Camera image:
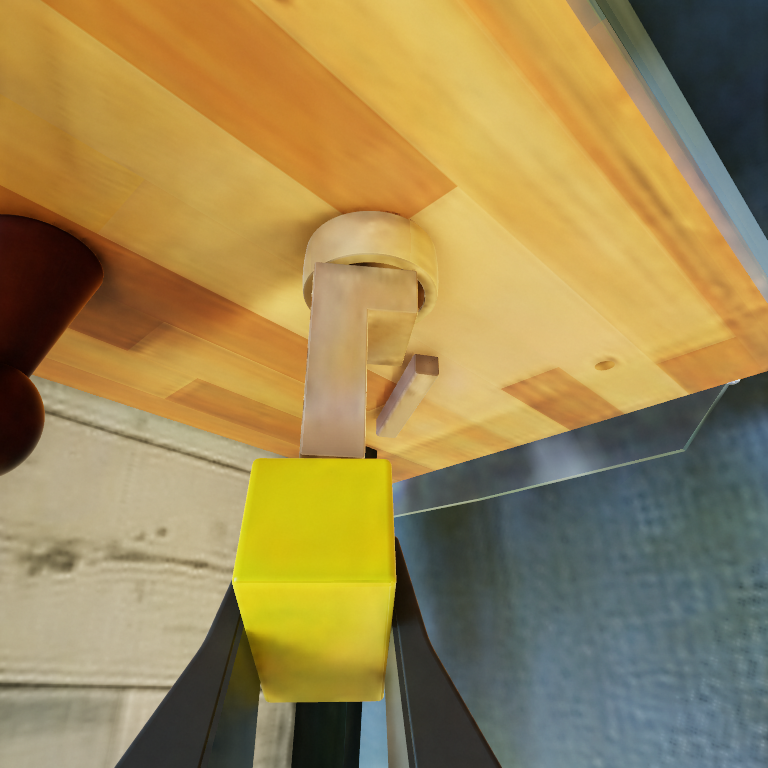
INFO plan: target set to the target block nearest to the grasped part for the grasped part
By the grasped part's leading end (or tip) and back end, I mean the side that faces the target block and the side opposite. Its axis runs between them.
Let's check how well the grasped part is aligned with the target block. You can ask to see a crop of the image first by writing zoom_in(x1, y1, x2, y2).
zoom_in(200, 430, 500, 730)
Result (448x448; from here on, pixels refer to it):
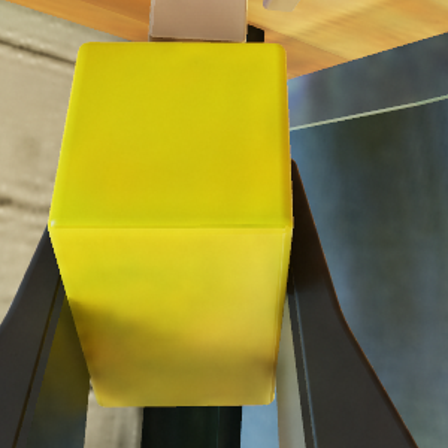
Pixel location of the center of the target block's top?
x=194, y=71
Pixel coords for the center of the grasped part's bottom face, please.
x=188, y=156
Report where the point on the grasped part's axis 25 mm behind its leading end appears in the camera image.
x=180, y=309
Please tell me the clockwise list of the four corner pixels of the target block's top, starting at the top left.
x=148, y=37, x=247, y=42, x=233, y=99, x=149, y=95
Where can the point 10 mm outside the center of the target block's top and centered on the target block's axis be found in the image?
x=191, y=129
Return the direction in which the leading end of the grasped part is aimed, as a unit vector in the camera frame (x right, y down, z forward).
[-0.02, -0.69, 0.72]
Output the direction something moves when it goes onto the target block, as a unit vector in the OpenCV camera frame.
[0.01, -0.88, 0.47]
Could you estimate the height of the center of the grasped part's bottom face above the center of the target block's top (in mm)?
14 mm
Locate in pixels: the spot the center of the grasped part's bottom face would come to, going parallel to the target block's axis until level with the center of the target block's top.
x=193, y=71
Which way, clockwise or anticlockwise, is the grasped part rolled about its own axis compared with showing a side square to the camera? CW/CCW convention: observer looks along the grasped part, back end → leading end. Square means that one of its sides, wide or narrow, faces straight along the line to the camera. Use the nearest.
anticlockwise
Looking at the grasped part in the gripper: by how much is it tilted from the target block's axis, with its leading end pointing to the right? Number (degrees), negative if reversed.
0.0
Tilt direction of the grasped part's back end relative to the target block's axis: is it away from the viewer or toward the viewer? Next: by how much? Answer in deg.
toward, 18.5°
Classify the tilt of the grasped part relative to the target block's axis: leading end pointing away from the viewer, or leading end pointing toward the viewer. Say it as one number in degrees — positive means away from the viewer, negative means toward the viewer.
+18.5
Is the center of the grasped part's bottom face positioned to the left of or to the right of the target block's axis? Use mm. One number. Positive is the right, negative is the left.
0
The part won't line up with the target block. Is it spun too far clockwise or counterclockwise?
It's spun 4.2° too far counterclockwise.
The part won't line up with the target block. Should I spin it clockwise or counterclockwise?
Spin it 4.2° clockwise.
